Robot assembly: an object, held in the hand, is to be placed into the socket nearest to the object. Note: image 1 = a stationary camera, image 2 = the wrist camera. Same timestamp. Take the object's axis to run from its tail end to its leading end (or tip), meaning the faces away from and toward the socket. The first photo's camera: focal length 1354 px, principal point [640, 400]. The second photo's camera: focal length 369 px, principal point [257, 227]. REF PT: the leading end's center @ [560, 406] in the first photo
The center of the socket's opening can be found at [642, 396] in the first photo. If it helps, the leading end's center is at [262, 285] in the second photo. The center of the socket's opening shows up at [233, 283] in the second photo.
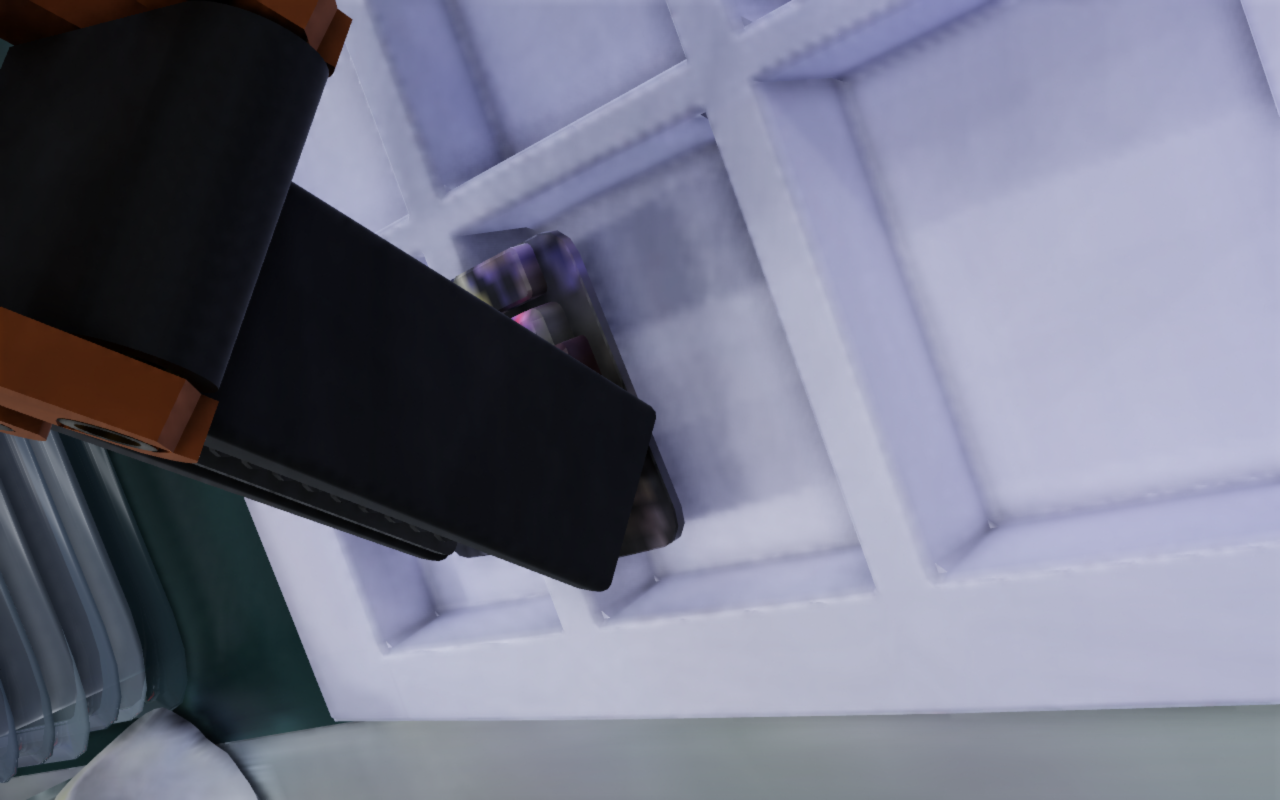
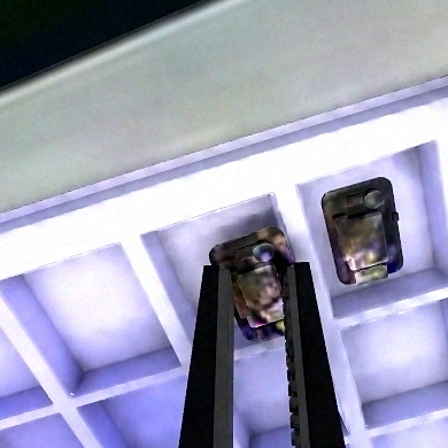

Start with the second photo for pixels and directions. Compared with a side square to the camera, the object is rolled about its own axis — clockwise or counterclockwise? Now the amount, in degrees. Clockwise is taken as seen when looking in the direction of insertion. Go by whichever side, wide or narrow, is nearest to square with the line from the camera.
Counterclockwise, 14°
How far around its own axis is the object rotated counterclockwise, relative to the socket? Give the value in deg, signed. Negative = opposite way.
2
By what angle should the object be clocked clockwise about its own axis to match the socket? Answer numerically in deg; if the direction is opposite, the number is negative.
2
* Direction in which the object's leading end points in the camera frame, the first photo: [0.65, -0.29, 0.70]
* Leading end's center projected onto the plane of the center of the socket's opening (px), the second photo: [261, 280]
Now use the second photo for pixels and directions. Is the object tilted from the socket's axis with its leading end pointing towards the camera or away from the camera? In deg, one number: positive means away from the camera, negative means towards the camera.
1
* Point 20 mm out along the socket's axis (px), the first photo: [521, 446]
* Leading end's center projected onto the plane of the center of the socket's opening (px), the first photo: [583, 397]
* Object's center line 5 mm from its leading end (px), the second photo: [263, 293]
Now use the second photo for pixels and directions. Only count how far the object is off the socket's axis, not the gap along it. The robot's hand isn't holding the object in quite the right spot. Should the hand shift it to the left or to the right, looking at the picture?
It should shift it to the left.
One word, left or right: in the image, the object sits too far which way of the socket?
right
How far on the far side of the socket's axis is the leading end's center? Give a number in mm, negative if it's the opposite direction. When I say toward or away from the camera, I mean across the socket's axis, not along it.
-1
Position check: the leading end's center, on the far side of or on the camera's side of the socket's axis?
Camera's side
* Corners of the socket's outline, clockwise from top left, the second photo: [138, 235], [274, 191], [316, 326], [198, 361]
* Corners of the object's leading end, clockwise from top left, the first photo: [439, 287], [566, 220], [694, 537], [555, 570]
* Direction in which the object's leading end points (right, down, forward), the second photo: [-0.04, -0.34, 0.94]
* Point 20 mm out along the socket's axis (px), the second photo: [232, 315]
